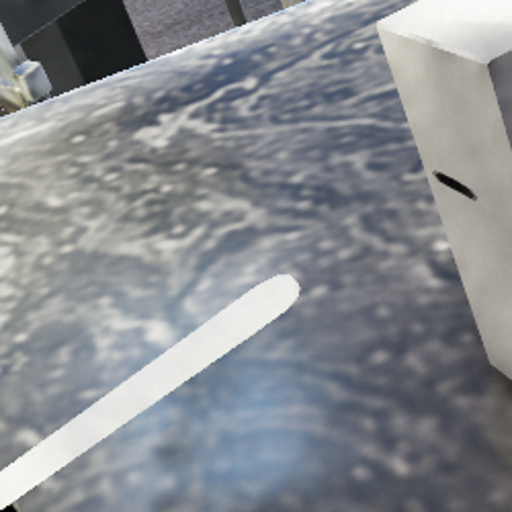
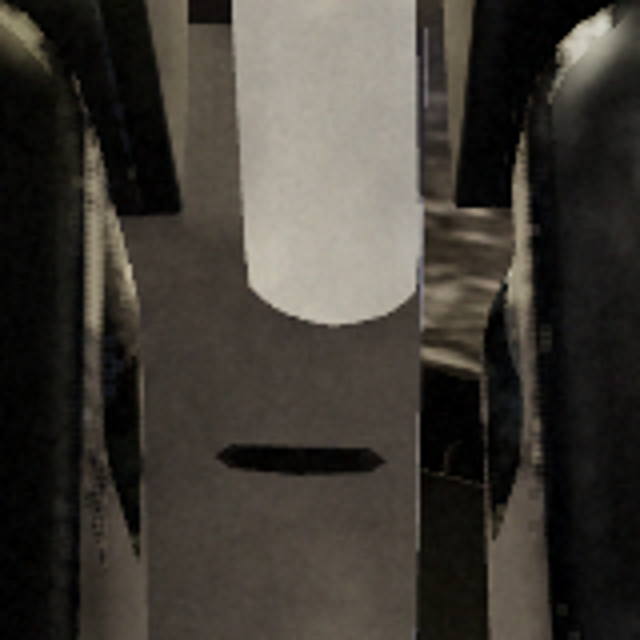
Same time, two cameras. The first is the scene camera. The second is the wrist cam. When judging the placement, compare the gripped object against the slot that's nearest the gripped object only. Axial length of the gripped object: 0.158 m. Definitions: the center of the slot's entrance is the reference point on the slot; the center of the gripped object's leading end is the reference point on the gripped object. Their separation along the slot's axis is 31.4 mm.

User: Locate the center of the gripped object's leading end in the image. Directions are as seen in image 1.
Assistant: (294, 280)
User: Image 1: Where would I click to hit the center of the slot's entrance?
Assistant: (453, 184)
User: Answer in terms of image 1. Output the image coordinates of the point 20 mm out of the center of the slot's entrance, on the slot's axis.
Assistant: (354, 238)
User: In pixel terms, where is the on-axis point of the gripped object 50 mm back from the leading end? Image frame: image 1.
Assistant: (47, 460)
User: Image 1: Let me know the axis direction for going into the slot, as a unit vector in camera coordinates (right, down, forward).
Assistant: [0.84, -0.49, 0.23]
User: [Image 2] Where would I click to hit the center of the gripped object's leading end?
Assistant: (335, 316)
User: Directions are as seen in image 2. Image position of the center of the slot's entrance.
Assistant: (299, 461)
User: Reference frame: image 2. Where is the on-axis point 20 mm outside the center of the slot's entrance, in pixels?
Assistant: (287, 399)
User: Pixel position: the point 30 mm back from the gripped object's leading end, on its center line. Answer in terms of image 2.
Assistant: (317, 108)
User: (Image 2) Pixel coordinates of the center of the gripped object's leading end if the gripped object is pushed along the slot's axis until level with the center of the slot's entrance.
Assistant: (347, 425)
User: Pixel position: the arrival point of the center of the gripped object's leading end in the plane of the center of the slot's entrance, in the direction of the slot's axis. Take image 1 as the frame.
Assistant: (447, 194)
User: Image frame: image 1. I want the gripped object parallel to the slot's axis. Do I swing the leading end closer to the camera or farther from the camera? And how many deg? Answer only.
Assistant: Farther, 3.2°
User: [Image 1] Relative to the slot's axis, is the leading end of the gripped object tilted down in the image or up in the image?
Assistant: Up
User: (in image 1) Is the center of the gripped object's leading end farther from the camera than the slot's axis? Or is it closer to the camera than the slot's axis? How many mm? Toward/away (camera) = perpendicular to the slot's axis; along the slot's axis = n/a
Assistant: Farther, 5.4 mm
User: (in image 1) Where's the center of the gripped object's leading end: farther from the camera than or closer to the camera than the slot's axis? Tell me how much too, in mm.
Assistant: Farther, 5.4 mm
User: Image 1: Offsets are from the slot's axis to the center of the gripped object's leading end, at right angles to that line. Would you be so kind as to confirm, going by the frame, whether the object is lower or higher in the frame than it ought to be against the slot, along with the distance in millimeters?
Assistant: Lower, 1.1 mm
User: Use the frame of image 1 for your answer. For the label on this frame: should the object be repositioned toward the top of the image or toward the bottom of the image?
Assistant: Top
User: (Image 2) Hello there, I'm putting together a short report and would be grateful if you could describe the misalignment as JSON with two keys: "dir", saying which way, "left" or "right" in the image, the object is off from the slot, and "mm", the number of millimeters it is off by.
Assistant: {"dir": "right", "mm": 4.8}
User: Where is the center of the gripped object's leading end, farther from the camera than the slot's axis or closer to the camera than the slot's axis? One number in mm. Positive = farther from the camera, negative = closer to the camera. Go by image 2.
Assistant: 2.7
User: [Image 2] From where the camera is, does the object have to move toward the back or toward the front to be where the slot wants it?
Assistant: front
